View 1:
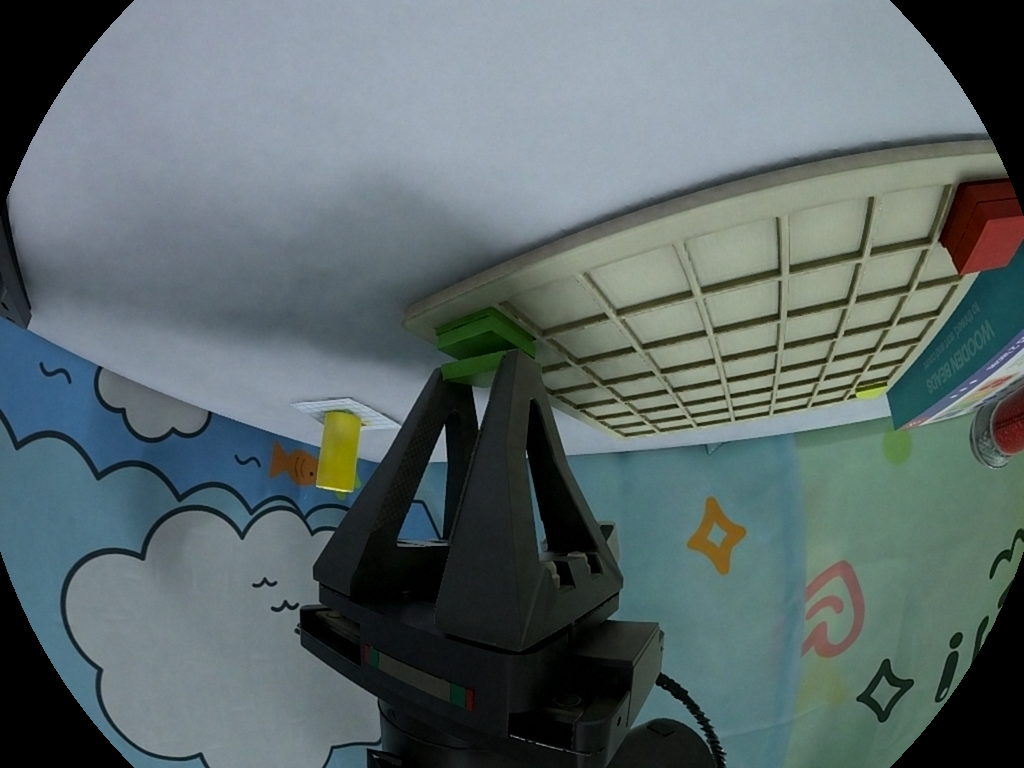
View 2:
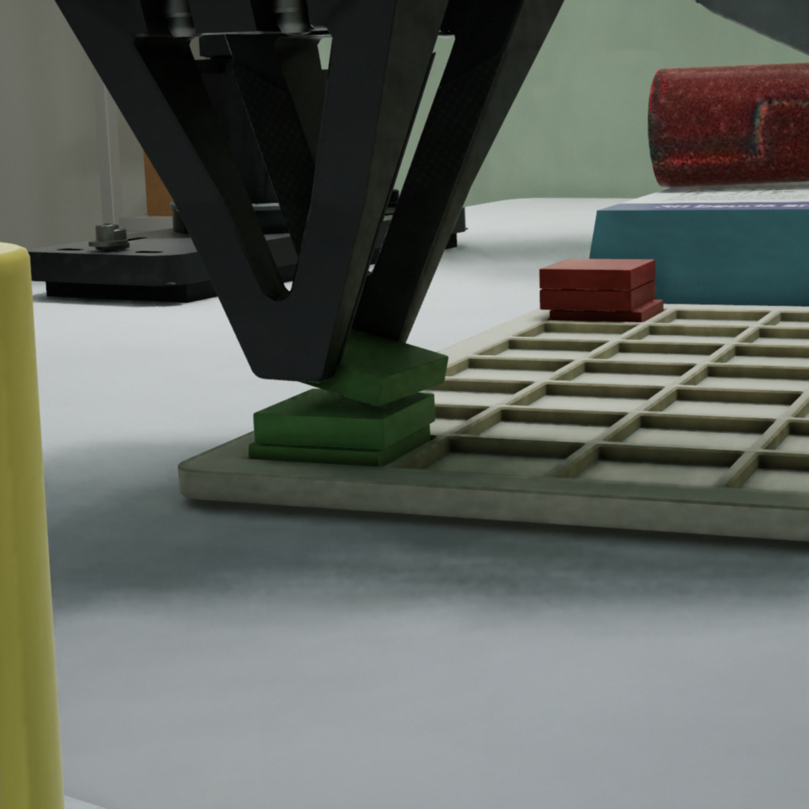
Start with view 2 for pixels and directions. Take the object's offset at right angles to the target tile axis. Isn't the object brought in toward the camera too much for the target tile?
No
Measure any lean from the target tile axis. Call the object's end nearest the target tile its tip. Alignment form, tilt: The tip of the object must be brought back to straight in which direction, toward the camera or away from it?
The tip must be brought back 6.2° toward the camera.
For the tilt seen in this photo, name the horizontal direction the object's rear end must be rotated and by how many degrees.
Left, 10.9°
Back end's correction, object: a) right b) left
b
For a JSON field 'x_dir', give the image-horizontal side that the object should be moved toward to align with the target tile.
left
